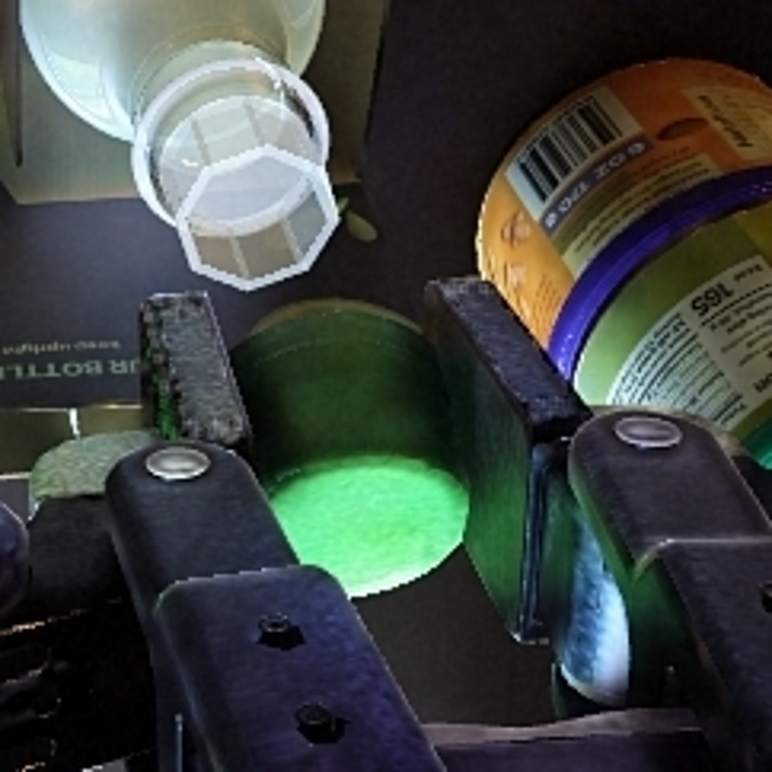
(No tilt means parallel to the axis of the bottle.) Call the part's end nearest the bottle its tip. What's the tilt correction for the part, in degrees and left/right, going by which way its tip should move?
7.0° left
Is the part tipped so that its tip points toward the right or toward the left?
Its tip points toward the right.
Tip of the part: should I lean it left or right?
Left.
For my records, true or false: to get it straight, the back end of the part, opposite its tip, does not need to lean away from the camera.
True
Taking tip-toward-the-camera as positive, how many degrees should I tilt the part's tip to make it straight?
-11.2 degrees
